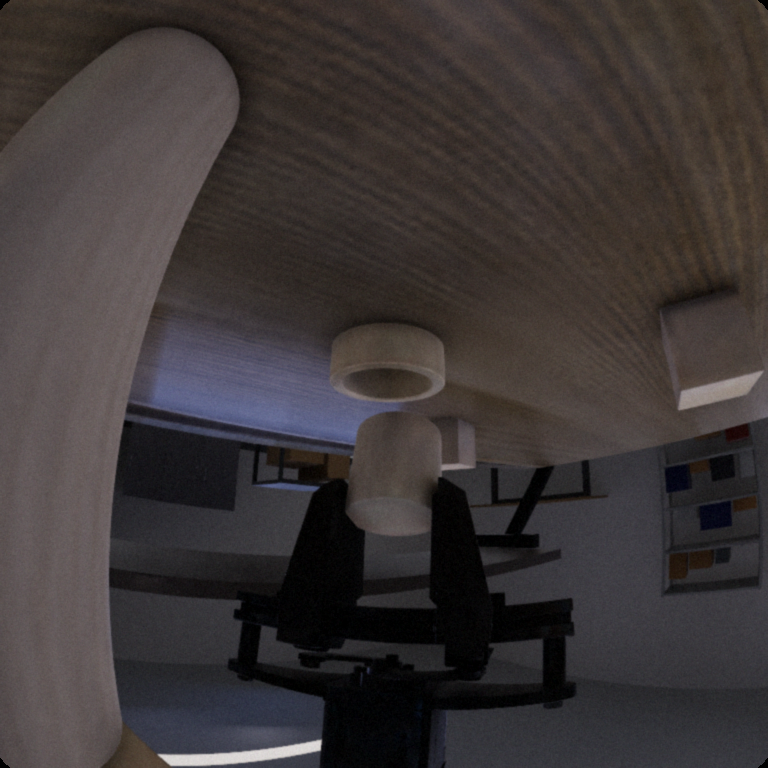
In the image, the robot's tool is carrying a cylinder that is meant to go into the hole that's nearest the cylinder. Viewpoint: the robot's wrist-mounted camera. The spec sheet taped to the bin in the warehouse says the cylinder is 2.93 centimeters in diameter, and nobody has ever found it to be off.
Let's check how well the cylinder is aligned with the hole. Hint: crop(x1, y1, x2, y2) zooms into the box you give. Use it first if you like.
crop(300, 300, 560, 560)
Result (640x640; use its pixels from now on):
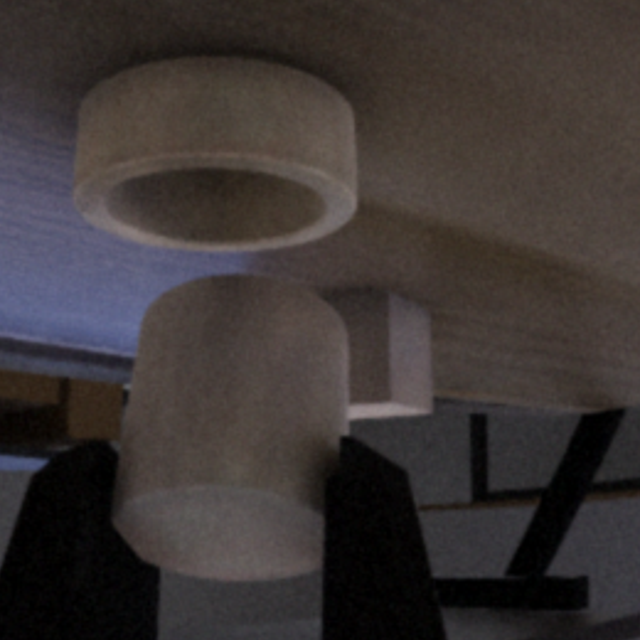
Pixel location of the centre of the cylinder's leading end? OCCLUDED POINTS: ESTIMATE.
(243, 339)
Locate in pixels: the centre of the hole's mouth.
(214, 211)
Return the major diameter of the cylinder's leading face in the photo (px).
207 px
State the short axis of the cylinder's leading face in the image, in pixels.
120 px
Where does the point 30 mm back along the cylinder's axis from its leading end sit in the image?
(227, 535)
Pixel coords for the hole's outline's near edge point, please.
(213, 169)
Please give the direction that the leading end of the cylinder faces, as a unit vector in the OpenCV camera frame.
[0.09, -0.72, 0.69]
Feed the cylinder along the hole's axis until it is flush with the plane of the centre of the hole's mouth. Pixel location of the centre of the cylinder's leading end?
(245, 212)
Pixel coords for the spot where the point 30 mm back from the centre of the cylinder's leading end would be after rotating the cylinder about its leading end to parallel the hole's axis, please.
(239, 553)
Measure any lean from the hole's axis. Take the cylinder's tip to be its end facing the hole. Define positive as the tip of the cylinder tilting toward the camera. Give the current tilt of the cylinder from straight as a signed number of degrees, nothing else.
-24
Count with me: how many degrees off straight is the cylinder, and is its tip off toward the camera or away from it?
24 degrees, away from the camera.
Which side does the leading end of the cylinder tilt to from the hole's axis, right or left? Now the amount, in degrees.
Right, 3 degrees
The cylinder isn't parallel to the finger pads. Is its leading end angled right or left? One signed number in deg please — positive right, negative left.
0
